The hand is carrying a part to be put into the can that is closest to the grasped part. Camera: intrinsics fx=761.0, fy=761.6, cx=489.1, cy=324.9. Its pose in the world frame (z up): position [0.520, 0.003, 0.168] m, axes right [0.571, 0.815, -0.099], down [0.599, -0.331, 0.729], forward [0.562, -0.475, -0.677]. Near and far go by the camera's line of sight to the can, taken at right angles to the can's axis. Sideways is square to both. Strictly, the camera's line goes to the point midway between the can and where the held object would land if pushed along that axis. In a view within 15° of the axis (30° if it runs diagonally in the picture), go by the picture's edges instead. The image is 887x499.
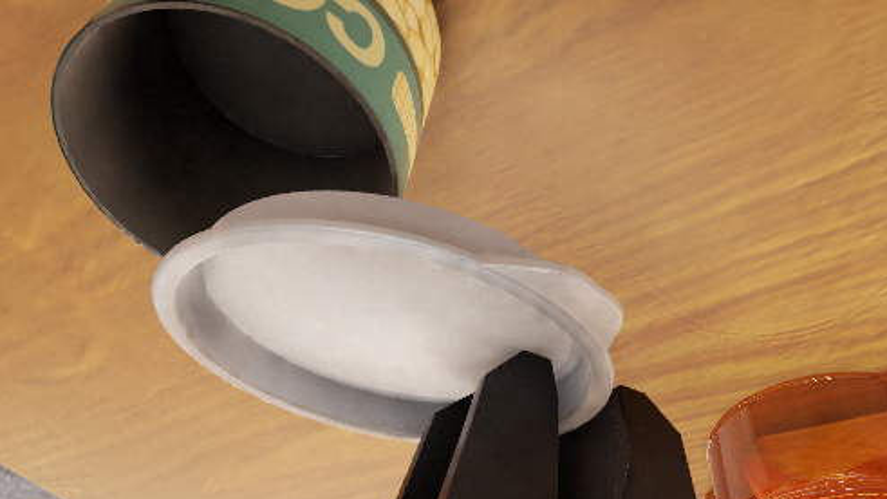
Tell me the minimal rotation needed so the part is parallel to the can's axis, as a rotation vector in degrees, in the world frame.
[-11, -10, 0]
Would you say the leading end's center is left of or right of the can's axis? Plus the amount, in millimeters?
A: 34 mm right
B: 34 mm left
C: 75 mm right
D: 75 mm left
A
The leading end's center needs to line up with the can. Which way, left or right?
Left
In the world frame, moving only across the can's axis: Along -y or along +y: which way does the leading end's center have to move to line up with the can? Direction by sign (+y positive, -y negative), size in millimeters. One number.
-32
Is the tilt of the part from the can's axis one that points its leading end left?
Yes
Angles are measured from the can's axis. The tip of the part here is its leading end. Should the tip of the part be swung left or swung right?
It should be swung right.
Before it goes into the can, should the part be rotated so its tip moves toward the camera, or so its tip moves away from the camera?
It should be rotated so its tip moves away from the camera.
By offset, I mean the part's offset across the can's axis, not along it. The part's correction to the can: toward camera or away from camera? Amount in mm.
Away from camera, 18 mm.
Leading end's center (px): (396, 314)
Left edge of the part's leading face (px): (199, 247)
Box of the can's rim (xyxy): [59, 9, 393, 288]
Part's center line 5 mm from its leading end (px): (389, 343)
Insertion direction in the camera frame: [0.10, -0.73, 0.68]
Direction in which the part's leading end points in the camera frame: [0.15, -0.87, 0.47]
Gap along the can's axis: 35 mm
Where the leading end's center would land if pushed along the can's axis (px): (430, 177)
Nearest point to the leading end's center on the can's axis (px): (157, 301)
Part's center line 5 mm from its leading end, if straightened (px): (390, 338)
